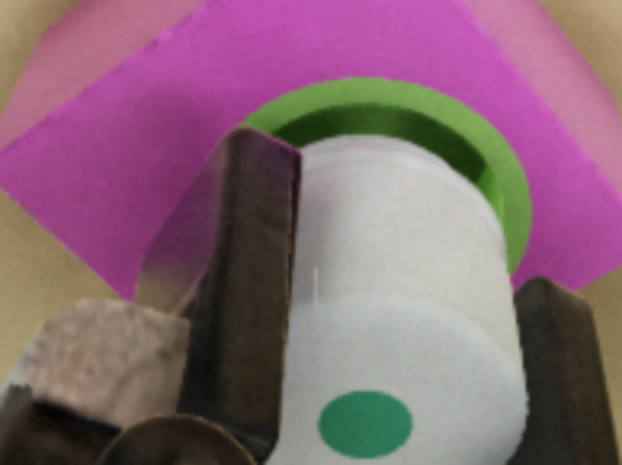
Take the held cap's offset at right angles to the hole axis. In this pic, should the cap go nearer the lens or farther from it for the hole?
Farther
